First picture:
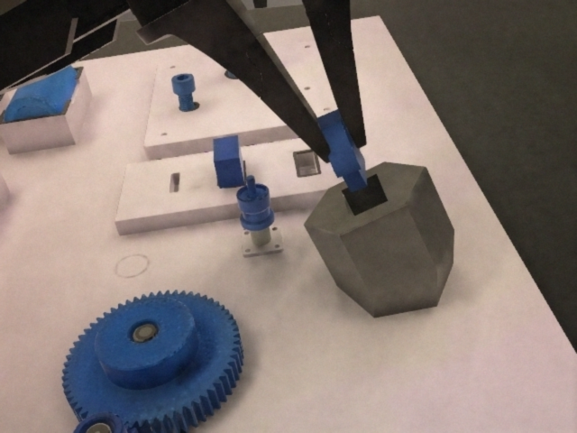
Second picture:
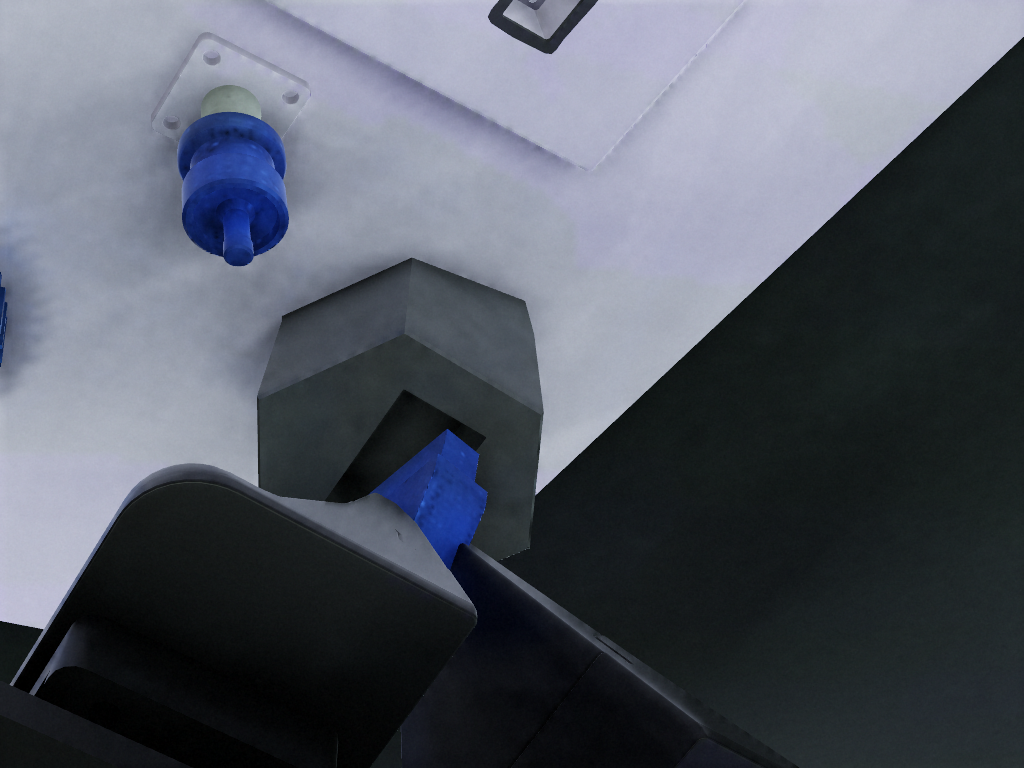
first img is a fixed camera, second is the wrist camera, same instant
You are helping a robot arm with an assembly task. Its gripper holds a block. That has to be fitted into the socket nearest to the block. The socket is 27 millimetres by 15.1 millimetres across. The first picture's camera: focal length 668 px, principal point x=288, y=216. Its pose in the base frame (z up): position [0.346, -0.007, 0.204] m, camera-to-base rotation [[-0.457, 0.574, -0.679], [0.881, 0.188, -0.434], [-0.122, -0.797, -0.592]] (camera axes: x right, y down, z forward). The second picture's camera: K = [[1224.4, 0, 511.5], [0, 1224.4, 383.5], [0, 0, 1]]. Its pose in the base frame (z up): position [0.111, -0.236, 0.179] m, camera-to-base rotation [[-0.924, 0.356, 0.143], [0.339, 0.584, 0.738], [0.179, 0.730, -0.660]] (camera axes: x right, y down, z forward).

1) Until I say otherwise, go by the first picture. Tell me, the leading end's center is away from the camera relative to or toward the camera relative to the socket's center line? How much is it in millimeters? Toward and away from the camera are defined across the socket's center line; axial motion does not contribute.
away, 5.3 mm
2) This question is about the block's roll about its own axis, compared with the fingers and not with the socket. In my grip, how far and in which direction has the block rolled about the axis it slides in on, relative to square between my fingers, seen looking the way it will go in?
10° clockwise
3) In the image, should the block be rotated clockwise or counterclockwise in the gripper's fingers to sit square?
counterclockwise
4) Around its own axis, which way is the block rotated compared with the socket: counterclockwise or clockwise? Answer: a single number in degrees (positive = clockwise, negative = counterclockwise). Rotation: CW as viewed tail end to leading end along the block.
10
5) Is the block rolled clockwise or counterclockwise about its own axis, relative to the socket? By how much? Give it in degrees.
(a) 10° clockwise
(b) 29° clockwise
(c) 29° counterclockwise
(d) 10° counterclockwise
a
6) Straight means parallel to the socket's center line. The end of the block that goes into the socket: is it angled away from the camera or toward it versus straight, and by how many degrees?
Away from the camera, 10°
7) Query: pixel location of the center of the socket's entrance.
x=363, y=195
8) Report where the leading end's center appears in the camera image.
x=357, y=175
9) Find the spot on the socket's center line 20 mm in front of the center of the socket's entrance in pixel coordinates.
x=340, y=149
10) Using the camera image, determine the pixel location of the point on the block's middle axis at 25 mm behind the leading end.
x=330, y=122
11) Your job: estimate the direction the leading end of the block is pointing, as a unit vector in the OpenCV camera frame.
[0.45, 0.72, 0.52]
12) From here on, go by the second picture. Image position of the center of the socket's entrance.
x=398, y=476
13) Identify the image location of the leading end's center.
x=421, y=475
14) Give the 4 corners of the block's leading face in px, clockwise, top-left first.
x=365, y=495, x=447, y=428, x=479, y=454, x=397, y=519
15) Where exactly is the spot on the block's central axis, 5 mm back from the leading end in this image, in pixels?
x=417, y=496
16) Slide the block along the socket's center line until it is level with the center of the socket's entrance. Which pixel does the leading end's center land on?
x=423, y=455
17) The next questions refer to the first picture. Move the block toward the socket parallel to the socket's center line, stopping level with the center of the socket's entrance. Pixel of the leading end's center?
x=364, y=188
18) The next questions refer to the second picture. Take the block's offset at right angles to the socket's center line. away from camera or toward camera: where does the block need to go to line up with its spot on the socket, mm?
away from camera, 4.1 mm
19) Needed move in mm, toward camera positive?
-4.1 mm
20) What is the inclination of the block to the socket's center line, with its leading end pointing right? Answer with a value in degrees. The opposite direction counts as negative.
5
